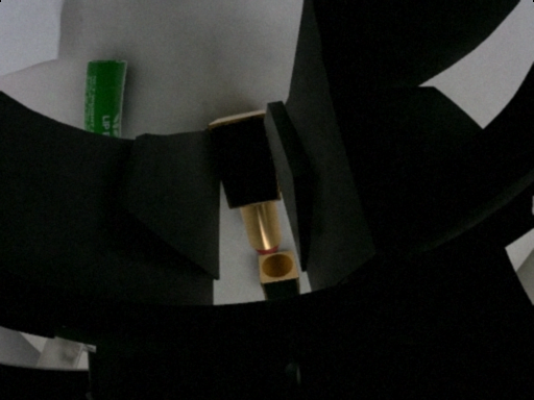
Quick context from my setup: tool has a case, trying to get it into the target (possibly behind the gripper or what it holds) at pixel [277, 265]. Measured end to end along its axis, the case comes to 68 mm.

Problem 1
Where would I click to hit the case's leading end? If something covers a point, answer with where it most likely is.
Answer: (267, 247)

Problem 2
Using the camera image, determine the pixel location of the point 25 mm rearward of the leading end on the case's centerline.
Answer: (258, 206)

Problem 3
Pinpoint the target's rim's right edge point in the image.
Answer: (292, 262)

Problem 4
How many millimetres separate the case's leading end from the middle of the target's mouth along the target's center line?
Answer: 22.8 mm

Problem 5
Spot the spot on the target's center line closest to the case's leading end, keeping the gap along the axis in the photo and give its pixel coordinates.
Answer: (272, 238)

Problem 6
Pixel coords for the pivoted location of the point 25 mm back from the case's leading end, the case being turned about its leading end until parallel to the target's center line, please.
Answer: (259, 209)

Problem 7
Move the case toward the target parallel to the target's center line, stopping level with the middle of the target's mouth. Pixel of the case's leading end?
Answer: (273, 274)

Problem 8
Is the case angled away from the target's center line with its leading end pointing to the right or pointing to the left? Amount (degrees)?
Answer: 0 degrees

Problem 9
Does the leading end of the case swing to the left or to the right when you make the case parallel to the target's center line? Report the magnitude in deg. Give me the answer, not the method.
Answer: 0 degrees

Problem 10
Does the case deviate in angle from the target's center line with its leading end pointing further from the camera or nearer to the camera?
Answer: nearer

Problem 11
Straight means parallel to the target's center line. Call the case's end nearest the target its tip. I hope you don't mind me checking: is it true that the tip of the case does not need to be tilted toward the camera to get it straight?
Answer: Yes

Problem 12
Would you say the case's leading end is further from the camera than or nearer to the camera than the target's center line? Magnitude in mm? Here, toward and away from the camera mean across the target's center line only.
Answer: 6.4 mm nearer

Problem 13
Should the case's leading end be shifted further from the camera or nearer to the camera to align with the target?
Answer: further
